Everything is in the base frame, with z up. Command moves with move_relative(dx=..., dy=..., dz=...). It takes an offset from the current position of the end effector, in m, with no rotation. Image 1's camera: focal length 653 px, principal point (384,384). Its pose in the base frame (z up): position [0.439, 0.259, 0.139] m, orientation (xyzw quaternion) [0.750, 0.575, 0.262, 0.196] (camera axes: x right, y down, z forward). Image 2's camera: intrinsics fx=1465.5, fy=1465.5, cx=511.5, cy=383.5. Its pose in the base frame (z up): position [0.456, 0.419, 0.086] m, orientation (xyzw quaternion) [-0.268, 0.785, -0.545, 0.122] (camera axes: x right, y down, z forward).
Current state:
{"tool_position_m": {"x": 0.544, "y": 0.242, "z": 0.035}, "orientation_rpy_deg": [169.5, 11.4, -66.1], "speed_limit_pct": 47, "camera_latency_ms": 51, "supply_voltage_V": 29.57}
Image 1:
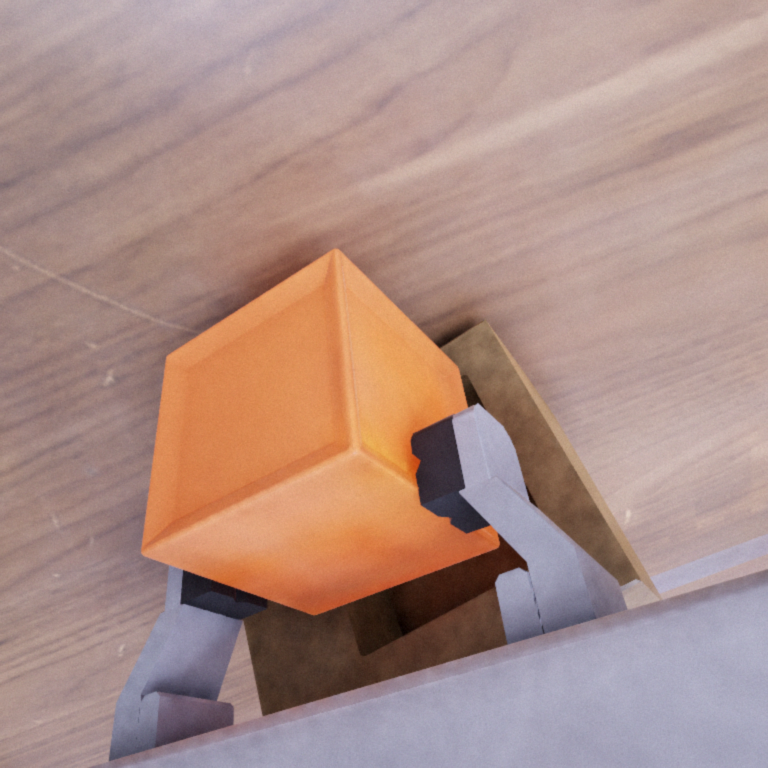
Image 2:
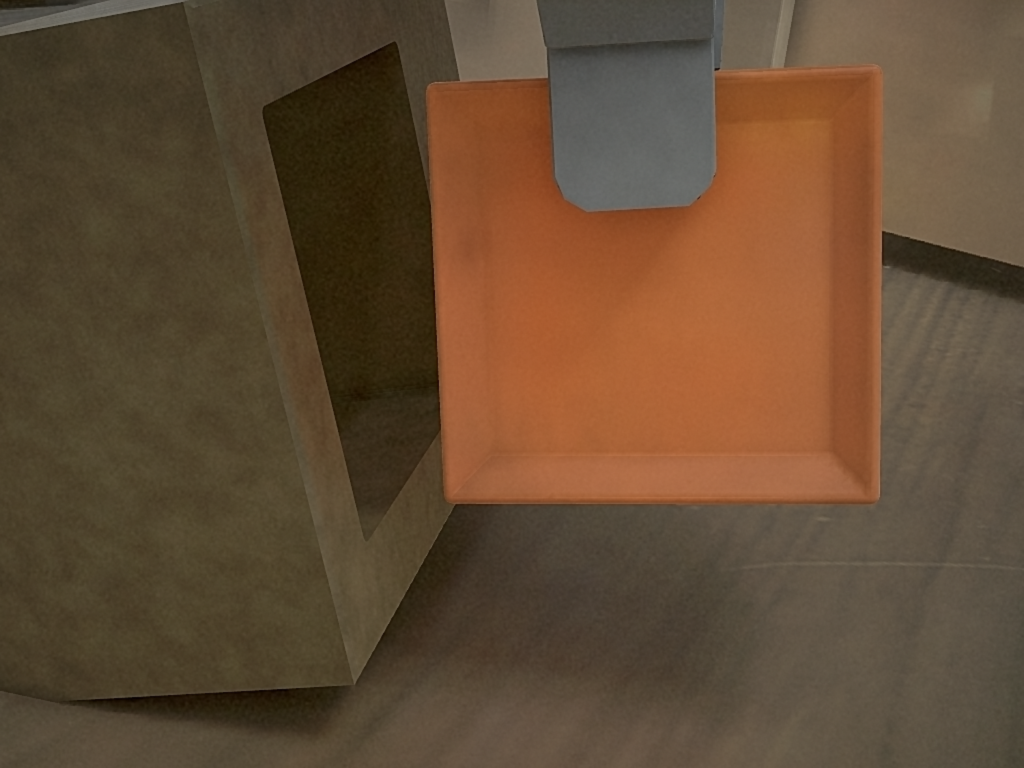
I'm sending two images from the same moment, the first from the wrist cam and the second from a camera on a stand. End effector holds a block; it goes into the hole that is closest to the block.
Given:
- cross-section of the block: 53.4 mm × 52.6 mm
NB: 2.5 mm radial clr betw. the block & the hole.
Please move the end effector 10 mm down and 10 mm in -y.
move_relative(dx=0.000, dy=-0.010, dz=-0.010)
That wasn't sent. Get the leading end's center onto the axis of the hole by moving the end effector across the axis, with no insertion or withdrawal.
move_relative(dx=0.000, dy=0.001, dz=0.003)
